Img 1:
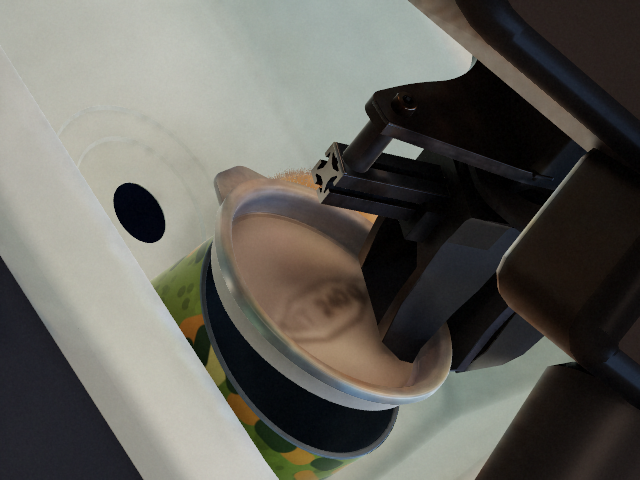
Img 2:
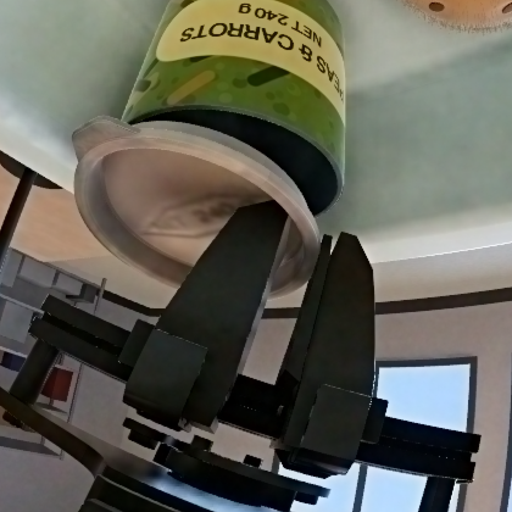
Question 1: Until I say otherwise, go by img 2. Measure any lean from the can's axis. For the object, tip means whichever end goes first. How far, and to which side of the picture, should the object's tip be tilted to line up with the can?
7.2° to the left

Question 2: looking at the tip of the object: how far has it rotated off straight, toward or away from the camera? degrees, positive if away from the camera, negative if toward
+11.3°

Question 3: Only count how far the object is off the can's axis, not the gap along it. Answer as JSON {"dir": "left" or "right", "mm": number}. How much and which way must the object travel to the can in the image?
{"dir": "right", "mm": 5.0}

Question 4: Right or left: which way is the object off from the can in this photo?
It's off to the left.

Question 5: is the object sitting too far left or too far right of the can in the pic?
too far left
